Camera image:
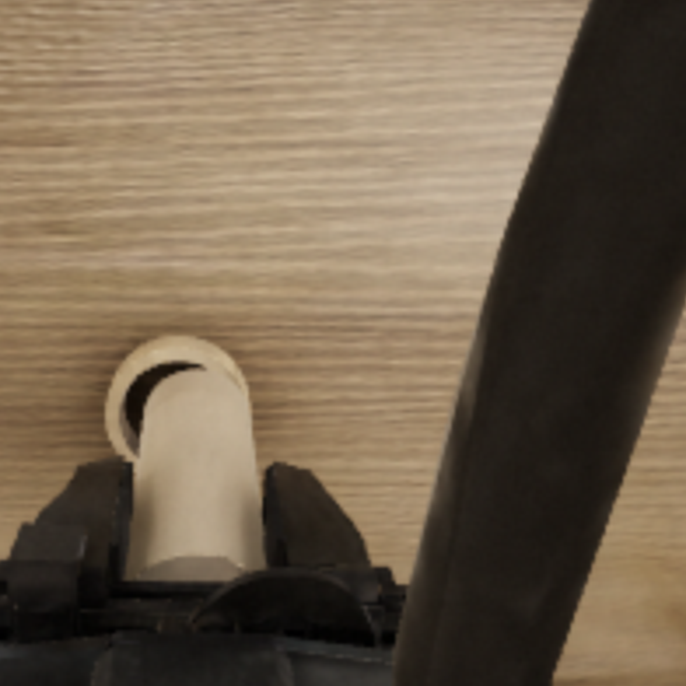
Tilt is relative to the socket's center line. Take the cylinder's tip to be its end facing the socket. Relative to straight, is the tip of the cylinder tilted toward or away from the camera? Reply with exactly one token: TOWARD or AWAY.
TOWARD
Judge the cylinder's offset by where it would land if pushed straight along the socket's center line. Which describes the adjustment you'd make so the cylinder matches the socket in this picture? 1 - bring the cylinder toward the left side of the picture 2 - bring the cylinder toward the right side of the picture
1
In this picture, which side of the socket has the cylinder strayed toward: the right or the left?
It has strayed toward the right.
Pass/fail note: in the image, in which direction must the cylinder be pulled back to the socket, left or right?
Left
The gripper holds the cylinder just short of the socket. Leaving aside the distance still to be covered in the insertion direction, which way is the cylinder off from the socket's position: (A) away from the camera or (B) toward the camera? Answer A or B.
B
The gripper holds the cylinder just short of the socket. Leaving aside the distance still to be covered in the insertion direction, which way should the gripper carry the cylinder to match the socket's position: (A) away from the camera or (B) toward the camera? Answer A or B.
A
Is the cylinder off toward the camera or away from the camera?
toward the camera
